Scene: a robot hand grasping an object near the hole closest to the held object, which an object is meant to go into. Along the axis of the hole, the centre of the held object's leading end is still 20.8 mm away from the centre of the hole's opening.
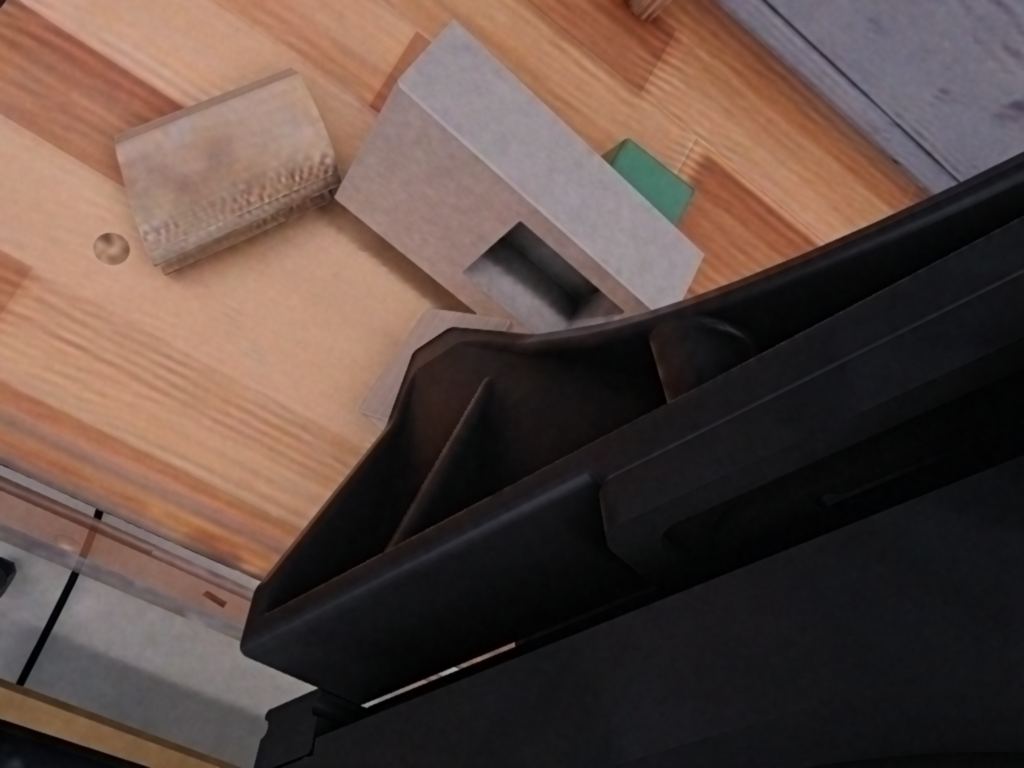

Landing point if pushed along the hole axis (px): [542, 288]
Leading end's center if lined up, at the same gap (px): [499, 354]
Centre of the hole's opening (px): [538, 291]
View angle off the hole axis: 56.1 degrees

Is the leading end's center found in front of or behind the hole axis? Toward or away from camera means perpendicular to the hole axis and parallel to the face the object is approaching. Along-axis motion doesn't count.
In front

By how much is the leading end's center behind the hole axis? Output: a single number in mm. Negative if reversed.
-2
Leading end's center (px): [503, 351]
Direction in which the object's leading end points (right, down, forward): [0.50, -0.82, 0.29]

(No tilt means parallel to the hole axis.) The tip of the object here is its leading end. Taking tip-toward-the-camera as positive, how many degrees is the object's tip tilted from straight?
9.2 degrees

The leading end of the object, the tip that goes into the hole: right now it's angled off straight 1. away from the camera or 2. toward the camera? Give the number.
2

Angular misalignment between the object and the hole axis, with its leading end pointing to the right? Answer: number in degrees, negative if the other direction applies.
0.4

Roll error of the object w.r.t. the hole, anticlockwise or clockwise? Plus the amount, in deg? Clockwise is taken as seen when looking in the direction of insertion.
Clockwise, 25.1 degrees

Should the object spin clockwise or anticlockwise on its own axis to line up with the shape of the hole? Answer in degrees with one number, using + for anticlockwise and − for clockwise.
25.1
